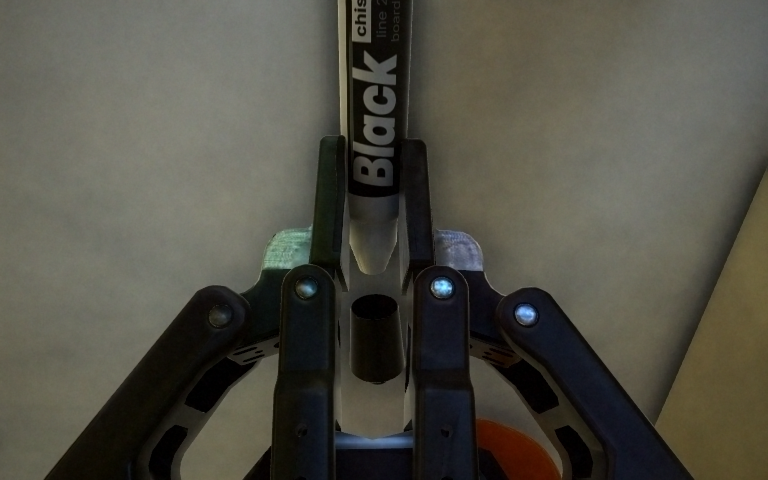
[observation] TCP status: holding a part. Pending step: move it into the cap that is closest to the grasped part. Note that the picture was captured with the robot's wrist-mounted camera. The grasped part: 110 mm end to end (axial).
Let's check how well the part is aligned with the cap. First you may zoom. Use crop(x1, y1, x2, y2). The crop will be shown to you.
crop(220, 120, 500, 400)
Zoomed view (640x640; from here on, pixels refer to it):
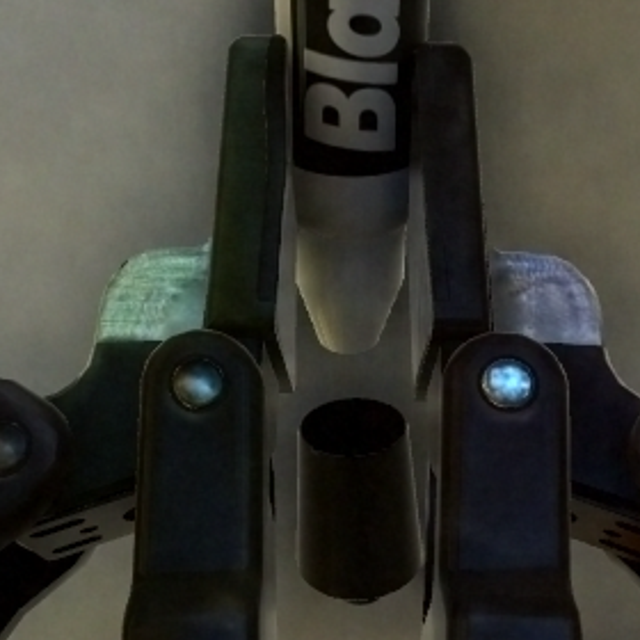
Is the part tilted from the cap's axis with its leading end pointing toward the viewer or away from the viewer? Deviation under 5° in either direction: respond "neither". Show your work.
Leading end at (348, 337)
30 mm back along its center line: (350, 131)
If it were straight, that would be at (337, 127)
The difference has a component of 4.6 px toward the viewer
At about 2.64 px/mm, that's 4.6 / 2.64 = 1.7 mm
Its rear end leans asin(1.7 / 30) = 3° that way, so its leading end points away from the viewer
=> neither
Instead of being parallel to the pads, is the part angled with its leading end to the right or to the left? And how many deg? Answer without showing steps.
0°
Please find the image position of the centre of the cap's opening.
(352, 426)
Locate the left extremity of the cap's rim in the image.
(300, 429)
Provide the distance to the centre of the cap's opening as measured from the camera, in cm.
16.7 cm
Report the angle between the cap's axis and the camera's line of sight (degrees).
57°
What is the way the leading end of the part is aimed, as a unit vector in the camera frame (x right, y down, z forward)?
[-0.02, 0.87, 0.49]
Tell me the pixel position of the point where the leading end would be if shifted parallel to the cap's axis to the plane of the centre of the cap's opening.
(353, 428)
